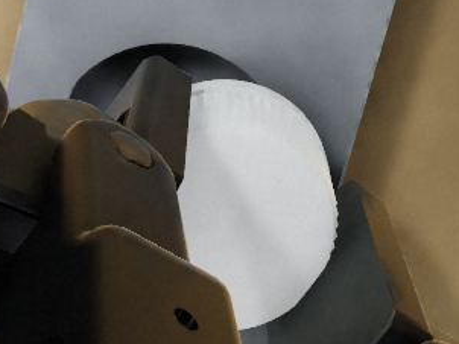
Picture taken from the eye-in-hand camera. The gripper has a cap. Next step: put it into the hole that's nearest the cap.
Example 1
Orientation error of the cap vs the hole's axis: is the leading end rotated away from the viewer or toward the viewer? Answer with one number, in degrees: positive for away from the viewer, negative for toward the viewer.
-1
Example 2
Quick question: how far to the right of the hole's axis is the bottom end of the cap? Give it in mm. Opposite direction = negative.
+9
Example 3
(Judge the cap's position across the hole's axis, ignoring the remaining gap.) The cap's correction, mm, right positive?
-9 mm
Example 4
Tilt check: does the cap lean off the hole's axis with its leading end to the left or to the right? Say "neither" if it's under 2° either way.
left
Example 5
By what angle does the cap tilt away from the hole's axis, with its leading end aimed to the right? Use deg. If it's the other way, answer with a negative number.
-5
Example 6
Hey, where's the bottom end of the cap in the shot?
(223, 180)
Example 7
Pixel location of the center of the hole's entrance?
(167, 161)
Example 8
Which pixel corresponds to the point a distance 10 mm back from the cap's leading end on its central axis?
(224, 209)
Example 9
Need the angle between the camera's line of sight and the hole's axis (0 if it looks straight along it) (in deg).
21
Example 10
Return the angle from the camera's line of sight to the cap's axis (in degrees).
23
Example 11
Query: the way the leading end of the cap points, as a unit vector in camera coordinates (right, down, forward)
[-0.06, -0.18, 0.98]
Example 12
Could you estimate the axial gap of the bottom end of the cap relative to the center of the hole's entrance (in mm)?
2
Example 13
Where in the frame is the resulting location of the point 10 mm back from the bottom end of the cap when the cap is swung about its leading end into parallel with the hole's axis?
(218, 206)
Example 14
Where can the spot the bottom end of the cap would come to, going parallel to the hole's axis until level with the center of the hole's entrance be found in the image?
(224, 175)
